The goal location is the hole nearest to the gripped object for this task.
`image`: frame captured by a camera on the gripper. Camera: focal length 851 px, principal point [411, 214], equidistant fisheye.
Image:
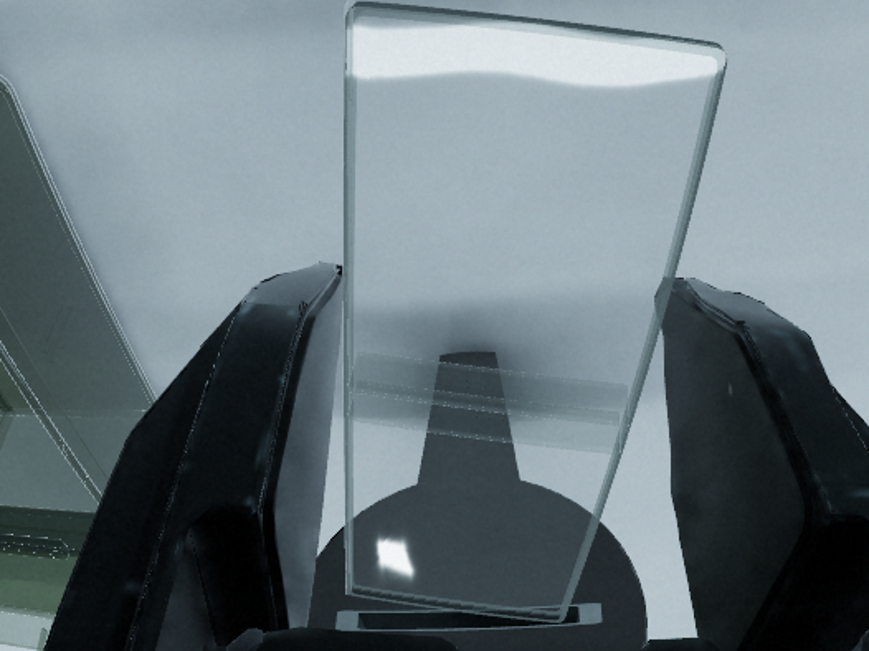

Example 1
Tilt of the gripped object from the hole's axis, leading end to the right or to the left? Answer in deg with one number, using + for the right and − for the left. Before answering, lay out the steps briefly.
Leading end at [454, 607]
50 mm back along its center line: [484, 426]
If it were straight, that would be at [427, 458]
The difference has a component of 62.9 px to the right
At about 7.23 px/mm, that's 62.9 / 7.23 = 8.7 mm
Its rear end leans asin(8.7 / 50) = 10° that way, so its leading end points to the left
=> -10
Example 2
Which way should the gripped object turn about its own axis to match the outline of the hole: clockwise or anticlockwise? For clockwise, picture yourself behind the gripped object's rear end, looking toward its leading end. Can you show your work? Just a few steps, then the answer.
Across its leading end, its midline runs from [349, 591] to [560, 619]
Matched to the hole, that would run from [347, 600] to [560, 609]
So it's rolled about 6° clockwise
=> anticlockwise
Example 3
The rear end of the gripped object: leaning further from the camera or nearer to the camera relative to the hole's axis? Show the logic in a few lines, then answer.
If it were straight, the gripped object would be seen about 25° from end-on
It's seen about 31° from end-on
Its rear end leans 31 - 25 = 6° further from the camera, so its leading end points nearer to the camera
=> further
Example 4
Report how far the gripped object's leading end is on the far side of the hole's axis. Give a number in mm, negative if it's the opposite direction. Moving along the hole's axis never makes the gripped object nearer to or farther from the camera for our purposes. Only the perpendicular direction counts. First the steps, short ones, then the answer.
Leading end at [454, 607], hole at [467, 619]
Gap along the axis ≈ 5.1 mm
Pushed straight in, it lands at [456, 617]
Its miss has a component of 3.9 px further from the camera
Scale that way ≈ 4.71 px/mm
Offset = 3.9 / 4.71 = 0.8 mm
=> 0.8
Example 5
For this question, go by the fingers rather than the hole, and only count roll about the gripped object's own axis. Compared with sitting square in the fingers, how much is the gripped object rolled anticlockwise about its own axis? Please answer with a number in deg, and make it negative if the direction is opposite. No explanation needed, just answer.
-5
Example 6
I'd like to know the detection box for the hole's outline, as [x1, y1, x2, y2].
[357, 605, 579, 629]
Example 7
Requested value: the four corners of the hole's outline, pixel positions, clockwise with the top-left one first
[358, 612], [578, 605], [579, 622], [357, 629]
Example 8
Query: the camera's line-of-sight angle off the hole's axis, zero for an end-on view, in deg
24
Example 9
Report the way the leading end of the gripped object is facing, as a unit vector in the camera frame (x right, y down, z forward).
[-0.05, 0.84, 0.54]
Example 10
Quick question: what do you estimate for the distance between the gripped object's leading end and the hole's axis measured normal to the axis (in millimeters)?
2.1
